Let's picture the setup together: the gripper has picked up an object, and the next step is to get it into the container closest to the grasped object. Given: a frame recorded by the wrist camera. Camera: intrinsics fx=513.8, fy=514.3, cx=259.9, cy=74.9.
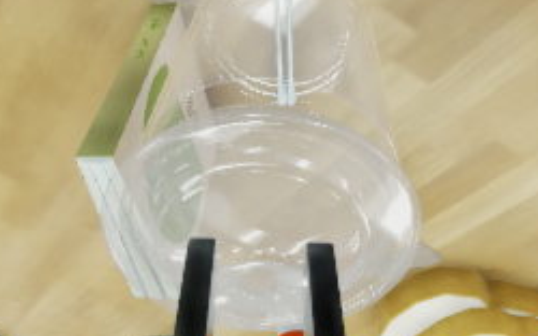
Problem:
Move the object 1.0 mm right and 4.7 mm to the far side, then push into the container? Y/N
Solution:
No. Swing the object's rear end 3.5° left and 5.7° to the far side, pivoting on its leading end. Then make that move, and slide it straight in.
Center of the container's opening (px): (267, 178)
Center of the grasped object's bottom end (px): (261, 210)
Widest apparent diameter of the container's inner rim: 255 px
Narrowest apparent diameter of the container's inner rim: 170 px
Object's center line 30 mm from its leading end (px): (259, 297)
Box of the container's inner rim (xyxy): [142, 80, 397, 251]
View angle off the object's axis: 47.4°
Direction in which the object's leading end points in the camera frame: [0.02, -0.54, 0.84]
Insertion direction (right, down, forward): [0.09, -0.61, 0.78]
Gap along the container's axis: 17.0 mm
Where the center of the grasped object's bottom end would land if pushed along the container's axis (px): (265, 169)
